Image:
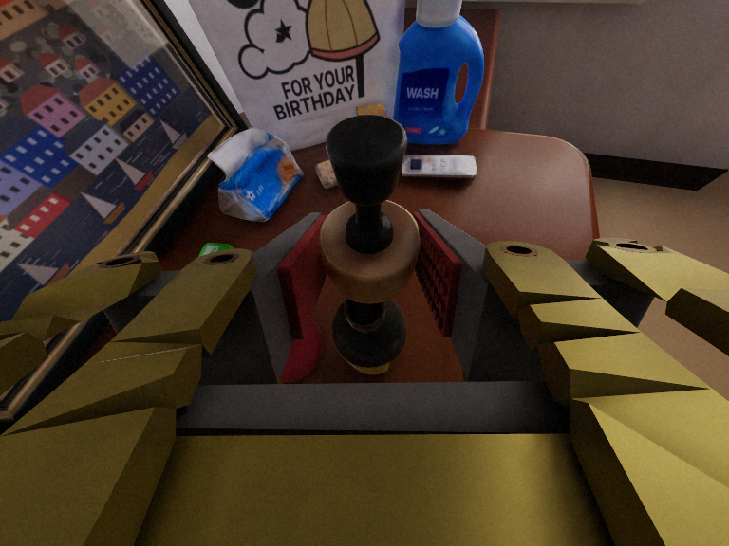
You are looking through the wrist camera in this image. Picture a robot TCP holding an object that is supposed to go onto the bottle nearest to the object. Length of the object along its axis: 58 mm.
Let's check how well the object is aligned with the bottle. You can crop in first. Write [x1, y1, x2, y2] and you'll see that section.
[190, 60, 540, 410]
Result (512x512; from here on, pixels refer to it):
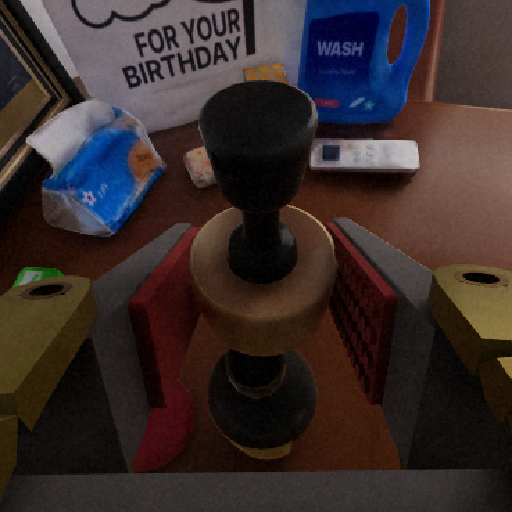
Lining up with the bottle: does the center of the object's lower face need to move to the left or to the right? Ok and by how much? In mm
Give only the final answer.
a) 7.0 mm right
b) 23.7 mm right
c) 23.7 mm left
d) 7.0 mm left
d
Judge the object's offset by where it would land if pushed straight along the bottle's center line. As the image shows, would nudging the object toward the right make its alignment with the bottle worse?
Yes
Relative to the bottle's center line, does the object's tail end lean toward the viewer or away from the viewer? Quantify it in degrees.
Away, 2.4 deg
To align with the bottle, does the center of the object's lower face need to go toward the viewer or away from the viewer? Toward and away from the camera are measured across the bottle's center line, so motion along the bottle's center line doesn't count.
Away
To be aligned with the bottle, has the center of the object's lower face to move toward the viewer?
No
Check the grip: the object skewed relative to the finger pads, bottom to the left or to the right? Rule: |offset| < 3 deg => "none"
none
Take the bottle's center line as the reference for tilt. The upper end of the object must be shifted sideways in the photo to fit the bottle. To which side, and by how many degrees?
Left, 2.2°
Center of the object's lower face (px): [263, 300]
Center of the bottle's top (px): [254, 359]
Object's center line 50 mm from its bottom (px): [258, 154]
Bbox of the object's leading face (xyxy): [202, 251, 326, 358]
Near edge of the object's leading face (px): [274, 357]
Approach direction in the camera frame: [0.07, 0.44, 0.89]
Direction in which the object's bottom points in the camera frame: [0.04, 0.48, 0.87]
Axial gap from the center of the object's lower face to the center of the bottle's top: 79.6 mm
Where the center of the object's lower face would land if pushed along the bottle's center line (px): [271, 374]
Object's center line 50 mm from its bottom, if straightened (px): [249, 164]
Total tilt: 3.2 deg
